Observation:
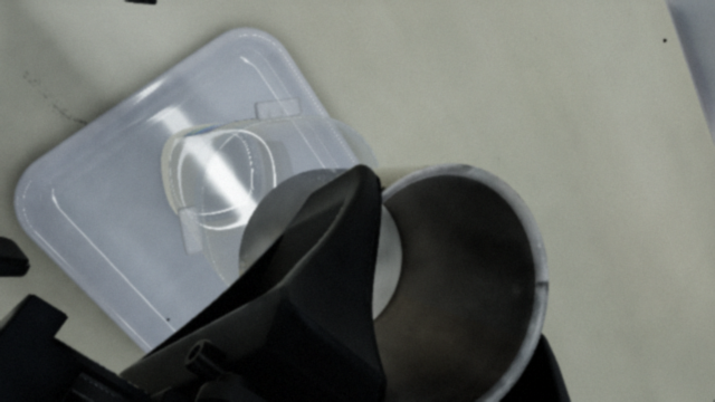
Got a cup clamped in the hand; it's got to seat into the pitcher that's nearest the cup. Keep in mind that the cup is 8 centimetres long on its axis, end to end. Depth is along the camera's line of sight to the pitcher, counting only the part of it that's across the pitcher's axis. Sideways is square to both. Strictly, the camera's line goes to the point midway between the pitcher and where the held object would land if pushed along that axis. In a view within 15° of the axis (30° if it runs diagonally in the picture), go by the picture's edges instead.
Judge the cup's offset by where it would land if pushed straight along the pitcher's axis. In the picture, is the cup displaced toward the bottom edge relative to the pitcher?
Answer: Yes
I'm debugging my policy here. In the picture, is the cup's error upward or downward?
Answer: Downward
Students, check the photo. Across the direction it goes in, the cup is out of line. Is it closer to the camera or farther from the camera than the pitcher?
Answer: Farther
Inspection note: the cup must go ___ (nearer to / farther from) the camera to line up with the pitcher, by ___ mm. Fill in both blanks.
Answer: Nearer to, 13.7 mm
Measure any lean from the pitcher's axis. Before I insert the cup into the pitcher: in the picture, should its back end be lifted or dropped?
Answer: Dropped
